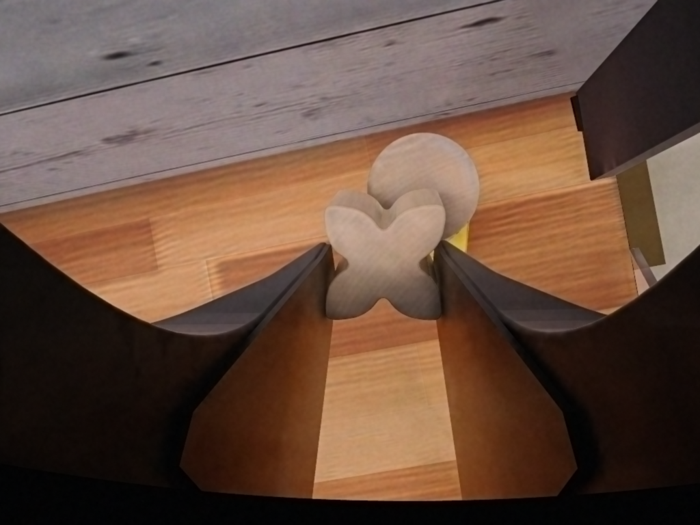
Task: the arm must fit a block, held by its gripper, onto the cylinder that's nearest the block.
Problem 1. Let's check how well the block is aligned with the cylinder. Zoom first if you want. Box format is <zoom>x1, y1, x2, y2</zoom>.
<zoom>210, 0, 620, 410</zoom>
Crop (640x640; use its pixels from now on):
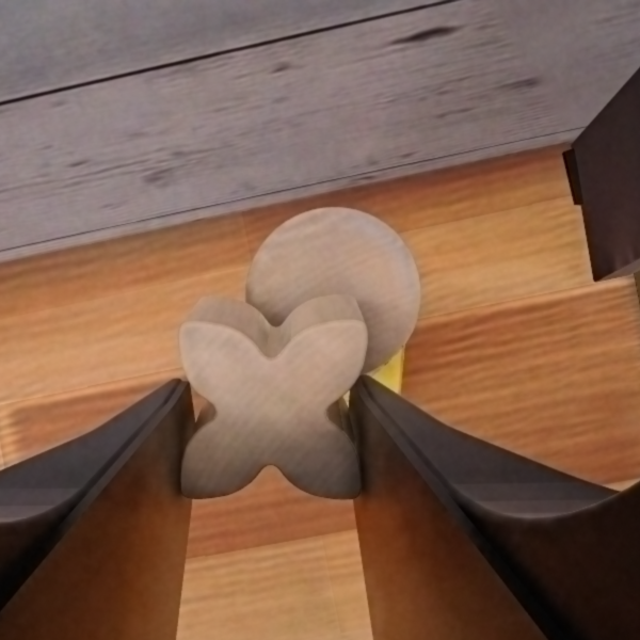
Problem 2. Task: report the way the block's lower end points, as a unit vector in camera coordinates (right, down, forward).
[0.09, -0.25, 0.96]
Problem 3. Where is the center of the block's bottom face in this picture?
(275, 372)
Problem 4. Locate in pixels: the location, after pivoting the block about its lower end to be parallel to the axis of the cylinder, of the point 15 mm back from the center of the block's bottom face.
(271, 364)
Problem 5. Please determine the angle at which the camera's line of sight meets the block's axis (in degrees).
12 degrees
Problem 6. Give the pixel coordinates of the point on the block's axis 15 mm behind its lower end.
(272, 395)
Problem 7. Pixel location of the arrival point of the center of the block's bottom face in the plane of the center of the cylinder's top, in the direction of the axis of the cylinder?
(276, 374)
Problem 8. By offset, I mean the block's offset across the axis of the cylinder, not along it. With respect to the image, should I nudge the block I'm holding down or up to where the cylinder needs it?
up
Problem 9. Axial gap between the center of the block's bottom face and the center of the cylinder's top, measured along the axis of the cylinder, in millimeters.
Can't tell exactly when looking along the axis: about 0 to 15 mm. A side view would help.
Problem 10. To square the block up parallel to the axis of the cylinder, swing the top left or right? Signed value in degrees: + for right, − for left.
-1
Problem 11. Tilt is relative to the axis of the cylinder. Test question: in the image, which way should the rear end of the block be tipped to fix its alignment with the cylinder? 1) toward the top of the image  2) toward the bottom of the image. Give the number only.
1
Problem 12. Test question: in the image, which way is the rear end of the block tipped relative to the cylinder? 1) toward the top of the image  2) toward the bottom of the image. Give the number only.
2
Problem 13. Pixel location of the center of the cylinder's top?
(332, 293)
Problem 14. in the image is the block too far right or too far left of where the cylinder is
too far left
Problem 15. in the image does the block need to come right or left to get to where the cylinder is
right
